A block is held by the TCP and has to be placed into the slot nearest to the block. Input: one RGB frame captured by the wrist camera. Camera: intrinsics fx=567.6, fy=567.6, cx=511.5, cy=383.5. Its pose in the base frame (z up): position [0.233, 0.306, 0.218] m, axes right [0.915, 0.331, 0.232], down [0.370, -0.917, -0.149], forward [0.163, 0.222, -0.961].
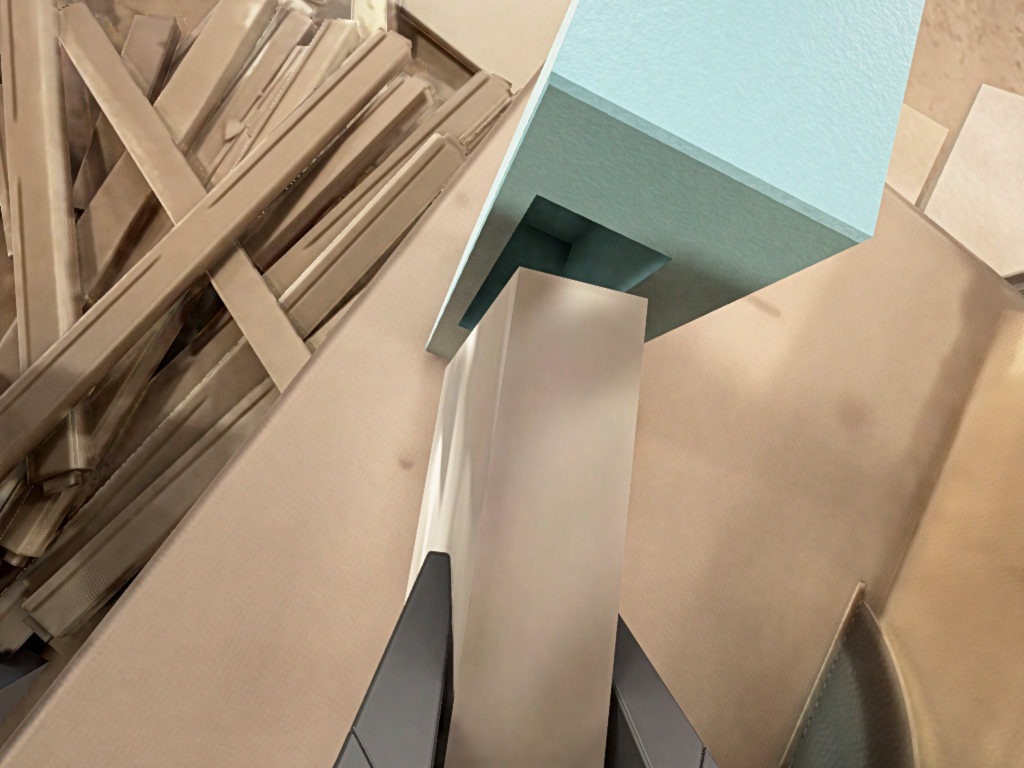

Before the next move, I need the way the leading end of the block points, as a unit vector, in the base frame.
[-0.19, 0.98, -0.04]

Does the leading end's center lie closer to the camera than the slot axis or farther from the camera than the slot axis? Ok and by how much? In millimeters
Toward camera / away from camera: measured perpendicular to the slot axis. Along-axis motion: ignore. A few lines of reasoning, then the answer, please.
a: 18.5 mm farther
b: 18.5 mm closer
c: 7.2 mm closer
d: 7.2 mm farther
Leading end at [519, 342], slot at [533, 301]
Gap along the axis ≈ 8.0 mm
Pushed straight in, it lands at [530, 312]
Its miss has a component of 11.2 px farther from the camera
Scale that way ≈ 1.56 px/mm
Offset = 11.2 / 1.56 = 7.2 mm
Final answer: d

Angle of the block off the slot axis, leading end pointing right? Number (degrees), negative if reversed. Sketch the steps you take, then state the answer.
Leading end at [519, 342]
50 mm back along its center line: [487, 565]
If it were straight, that would be at [442, 554]
The difference has a component of 45.6 px right
At about 4.69 px/mm, that's 45.6 / 4.69 = 9.7 mm
Its back end leans asin(9.7 / 50) = 11° that way, so its leading end points left
Final answer: -11

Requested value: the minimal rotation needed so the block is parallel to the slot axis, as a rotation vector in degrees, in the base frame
[2, 0, -11]

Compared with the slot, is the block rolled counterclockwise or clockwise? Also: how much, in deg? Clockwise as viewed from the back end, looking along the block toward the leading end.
Clockwise, 1 deg

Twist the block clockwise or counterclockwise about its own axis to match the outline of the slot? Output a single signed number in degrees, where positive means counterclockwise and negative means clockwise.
1

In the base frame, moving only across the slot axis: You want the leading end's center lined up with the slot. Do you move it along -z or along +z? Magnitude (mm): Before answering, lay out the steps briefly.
Move right ≈ -0.1 mm, along [0.99, 0.00, 0.15]
Move farther from the camera ≈ -7.2 mm, along [0.15, 0.00, -0.99]
z: -0.1 × 0.15 + -7.2 × -0.99 = 7.1 mm
Final answer: +z, 7.1 mm
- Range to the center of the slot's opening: 12.8 cm
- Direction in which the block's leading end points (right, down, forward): [0.14, -0.96, 0.22]
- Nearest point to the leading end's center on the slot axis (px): [522, 333]
